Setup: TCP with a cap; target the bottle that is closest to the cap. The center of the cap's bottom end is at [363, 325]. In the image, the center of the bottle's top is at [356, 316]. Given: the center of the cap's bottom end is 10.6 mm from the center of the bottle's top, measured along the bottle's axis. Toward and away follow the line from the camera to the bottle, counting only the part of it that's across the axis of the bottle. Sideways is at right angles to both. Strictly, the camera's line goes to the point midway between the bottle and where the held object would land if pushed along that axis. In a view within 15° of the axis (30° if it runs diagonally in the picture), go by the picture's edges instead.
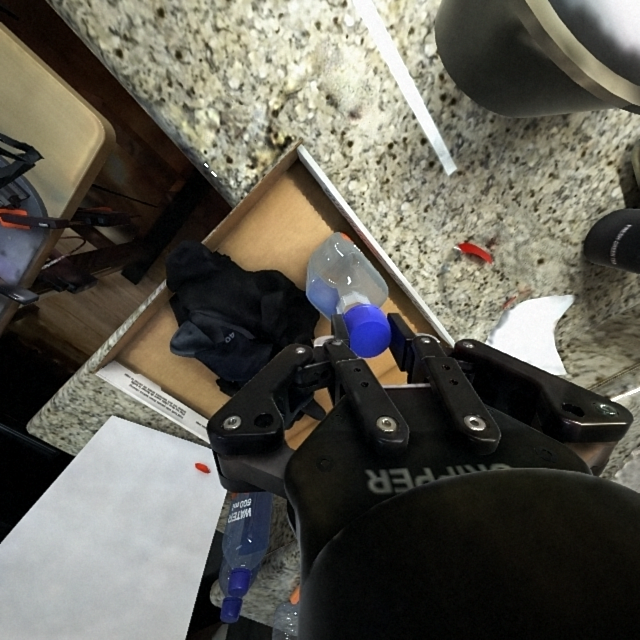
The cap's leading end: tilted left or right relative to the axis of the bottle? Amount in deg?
1° left
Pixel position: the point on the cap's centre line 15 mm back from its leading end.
[367, 335]
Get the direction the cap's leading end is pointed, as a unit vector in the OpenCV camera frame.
[-0.04, -0.40, 0.91]
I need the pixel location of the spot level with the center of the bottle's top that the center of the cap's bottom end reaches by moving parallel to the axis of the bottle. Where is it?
[360, 318]
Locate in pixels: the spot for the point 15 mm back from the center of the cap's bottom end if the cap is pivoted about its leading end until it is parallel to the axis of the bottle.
[367, 335]
